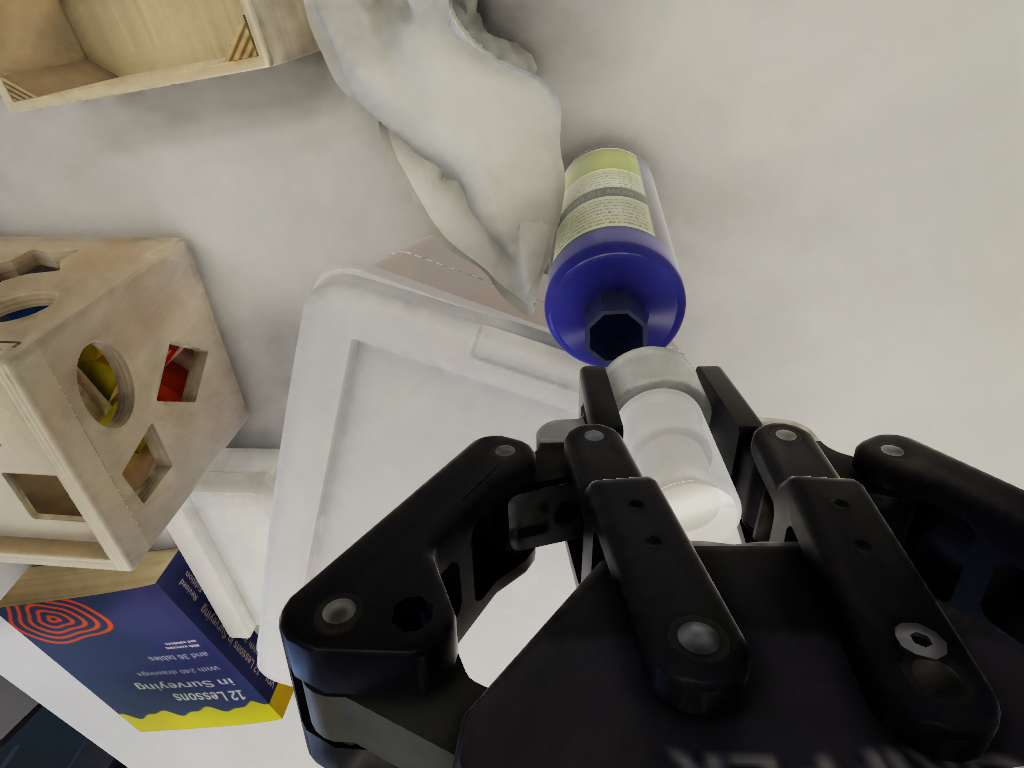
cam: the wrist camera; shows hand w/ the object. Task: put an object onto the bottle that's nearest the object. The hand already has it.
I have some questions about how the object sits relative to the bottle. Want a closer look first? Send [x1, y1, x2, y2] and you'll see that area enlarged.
[440, 280, 870, 710]
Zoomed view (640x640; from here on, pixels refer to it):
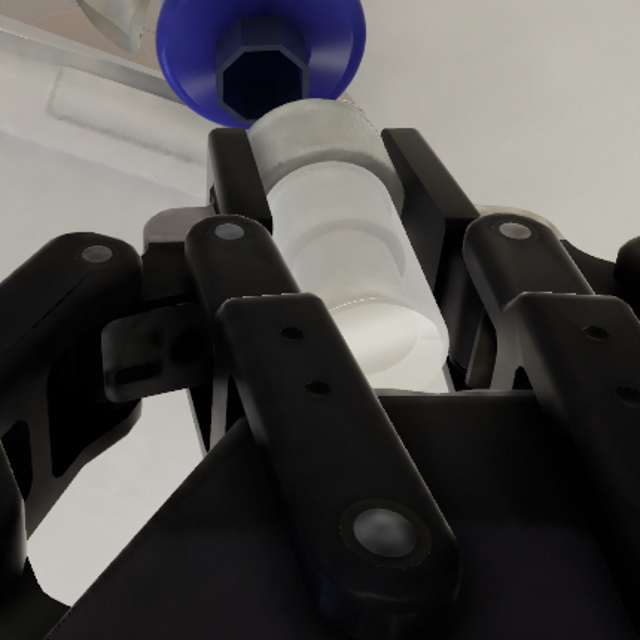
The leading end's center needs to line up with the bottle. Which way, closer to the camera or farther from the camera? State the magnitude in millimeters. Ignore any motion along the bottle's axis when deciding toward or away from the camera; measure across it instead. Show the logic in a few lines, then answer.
Leading end at (308, 164), bottle at (262, 86)
Gap along the axis ≈ 37.5 mm
Pushed straight on, it lands at (294, 66)
Its miss has a component of 15.8 px closer to the camera
Scale that way ≈ 3.89 px/mm
Offset = 15.8 / 3.89 = 4.1 mm
Answer: farther, 4.1 mm
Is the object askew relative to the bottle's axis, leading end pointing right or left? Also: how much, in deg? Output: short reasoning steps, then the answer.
Leading end at (308, 164)
50 mm back along its center line: (368, 351)
If it were straight, that would be at (336, 368)
The difference has a component of 33.2 px right
At about 7.35 px/mm, that's 33.2 / 7.35 = 4.5 mm
Its back end leans asin(4.5 / 50) = 5° that way, so its leading end points left
Answer: left, 5 deg
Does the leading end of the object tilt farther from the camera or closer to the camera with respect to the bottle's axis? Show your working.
If it were straight, the object would be seen about 36° from end-on
It's seen about 33° from end-on
Its back end leans 36 - 33 = 3° closer to the camera, so its leading end points farther from the camera
Answer: farther
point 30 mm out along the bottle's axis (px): (268, 162)
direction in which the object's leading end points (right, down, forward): [0.02, -0.51, 0.86]
